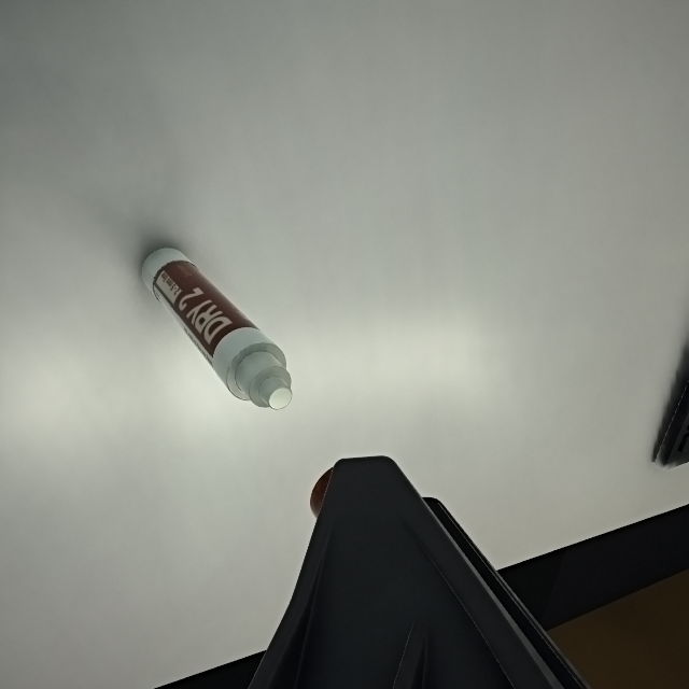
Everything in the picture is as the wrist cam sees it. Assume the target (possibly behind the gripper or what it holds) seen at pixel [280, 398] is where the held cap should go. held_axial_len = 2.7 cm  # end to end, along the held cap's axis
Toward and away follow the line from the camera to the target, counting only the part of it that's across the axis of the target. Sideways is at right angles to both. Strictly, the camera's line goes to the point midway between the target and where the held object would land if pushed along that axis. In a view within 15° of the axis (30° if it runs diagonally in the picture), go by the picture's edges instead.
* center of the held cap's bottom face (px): [340, 491]
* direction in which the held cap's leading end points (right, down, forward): [-0.49, -0.40, 0.77]
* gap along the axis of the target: 32 mm
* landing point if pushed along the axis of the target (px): [275, 416]
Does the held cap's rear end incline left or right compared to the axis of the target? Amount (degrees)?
left, 1 deg
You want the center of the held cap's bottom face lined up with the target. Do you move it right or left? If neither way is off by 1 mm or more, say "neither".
right
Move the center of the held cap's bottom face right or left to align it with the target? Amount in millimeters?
right, 4 mm
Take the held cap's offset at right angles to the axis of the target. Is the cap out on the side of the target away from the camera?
Yes
